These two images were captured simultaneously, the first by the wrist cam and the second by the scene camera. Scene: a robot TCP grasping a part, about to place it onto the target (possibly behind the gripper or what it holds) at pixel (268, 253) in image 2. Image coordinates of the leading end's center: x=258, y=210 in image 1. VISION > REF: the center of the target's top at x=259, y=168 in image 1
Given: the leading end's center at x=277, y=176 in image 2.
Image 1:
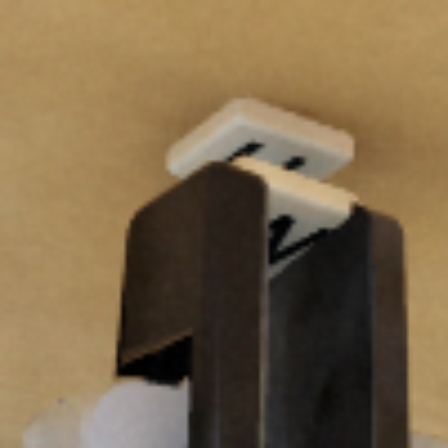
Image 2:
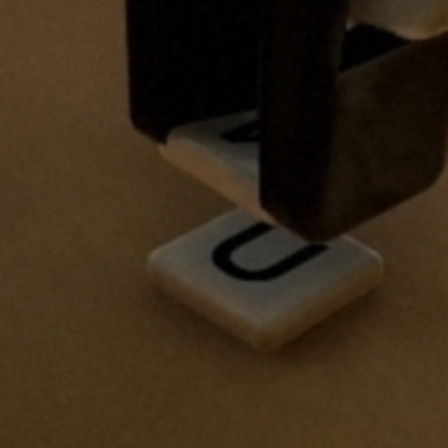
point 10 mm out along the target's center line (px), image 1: x=257, y=236
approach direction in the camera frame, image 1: [0.03, -0.81, 0.59]
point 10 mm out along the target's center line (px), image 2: x=269, y=177
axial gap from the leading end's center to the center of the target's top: 8.0 mm
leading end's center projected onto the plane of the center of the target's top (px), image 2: x=275, y=235
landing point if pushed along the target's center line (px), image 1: x=260, y=155
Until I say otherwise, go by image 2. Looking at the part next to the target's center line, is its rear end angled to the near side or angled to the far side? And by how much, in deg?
7° to the far side
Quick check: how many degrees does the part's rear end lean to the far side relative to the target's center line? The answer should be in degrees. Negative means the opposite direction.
+7
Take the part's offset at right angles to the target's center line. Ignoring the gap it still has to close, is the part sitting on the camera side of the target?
No
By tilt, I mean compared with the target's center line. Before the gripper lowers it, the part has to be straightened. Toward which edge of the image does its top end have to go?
Left
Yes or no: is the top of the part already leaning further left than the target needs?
no
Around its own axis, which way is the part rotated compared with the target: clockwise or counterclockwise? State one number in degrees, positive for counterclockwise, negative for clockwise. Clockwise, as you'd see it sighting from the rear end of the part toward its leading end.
-2
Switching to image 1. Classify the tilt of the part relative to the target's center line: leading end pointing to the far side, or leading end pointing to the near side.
far side
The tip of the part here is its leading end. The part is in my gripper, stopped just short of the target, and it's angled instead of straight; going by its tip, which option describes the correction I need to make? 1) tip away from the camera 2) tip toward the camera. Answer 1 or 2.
2
